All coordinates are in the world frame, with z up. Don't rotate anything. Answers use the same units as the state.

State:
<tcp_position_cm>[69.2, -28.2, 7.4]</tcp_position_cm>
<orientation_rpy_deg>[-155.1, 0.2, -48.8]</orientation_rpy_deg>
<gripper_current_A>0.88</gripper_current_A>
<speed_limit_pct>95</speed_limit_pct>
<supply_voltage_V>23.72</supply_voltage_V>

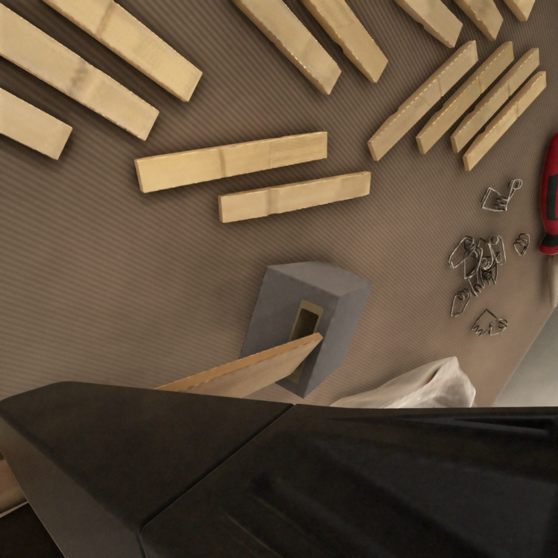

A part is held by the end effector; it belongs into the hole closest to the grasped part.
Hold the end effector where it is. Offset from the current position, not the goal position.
[0.0, 0.0, 0.0]
